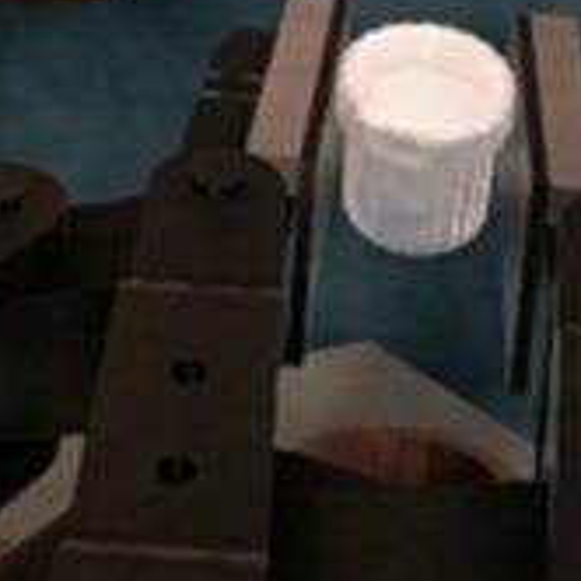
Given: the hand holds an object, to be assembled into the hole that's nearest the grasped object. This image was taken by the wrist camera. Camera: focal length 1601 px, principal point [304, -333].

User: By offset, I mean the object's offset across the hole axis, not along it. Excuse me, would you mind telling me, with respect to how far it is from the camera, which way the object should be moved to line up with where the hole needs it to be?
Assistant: Nearer the camera
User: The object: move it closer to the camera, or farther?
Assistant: Closer
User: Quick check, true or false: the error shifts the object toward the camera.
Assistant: False
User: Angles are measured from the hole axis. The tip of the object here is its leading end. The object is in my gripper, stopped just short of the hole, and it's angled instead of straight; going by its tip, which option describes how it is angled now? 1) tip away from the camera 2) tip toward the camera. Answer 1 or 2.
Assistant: 1
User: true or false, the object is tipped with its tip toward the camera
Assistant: false
